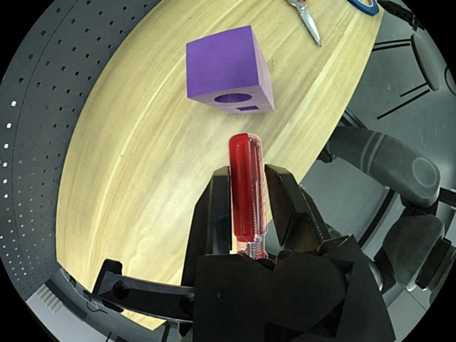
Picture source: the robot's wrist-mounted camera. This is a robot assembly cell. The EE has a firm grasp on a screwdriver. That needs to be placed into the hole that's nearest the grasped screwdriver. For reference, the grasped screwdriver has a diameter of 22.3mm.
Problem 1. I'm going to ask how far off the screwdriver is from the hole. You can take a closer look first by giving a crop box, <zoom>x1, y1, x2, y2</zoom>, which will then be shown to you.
<zoom>120, 10, 370, 260</zoom>
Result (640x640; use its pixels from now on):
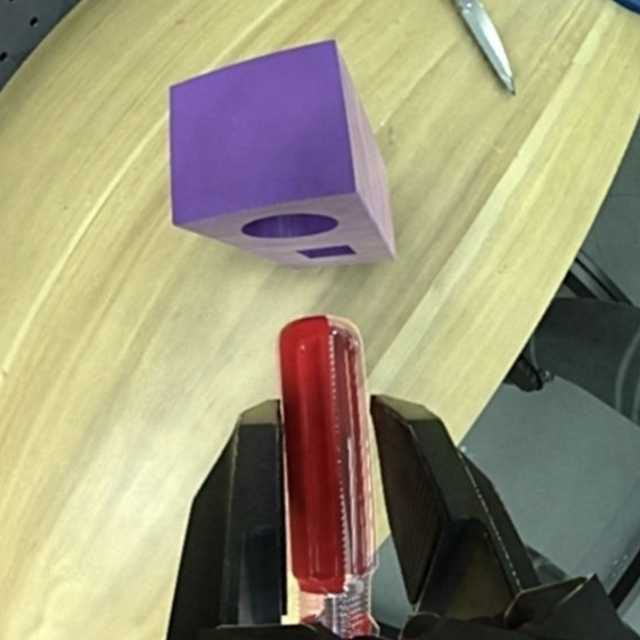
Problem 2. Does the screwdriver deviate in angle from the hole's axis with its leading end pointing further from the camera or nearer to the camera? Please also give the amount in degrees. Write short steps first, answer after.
If it were straight, the screwdriver would be seen about 89° from end-on
It's seen about 71° from end-on
Its tail end leans 89 - 71 = 18° nearer to the camera, so its leading end points further from the camera
So: 18° further
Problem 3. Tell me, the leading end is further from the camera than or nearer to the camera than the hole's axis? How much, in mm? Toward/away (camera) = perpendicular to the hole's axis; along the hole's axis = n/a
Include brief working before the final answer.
Leading end at (316, 323), hole at (289, 227)
Gap along the axis ≈ 24.7 mm
Pushed straight in, it lands at (309, 230)
Its miss has a component of 4.4 px further from the camera
Scale that way ≈ 0.94 px/mm
Offset = 4.4 / 0.94 = 4.7 mm
So: 4.7 mm further
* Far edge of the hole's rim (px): (291, 237)
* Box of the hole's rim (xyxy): [240, 213, 339, 238]
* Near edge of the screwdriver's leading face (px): (316, 311)
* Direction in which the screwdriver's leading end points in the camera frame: [-0.06, -0.99, 0.12]
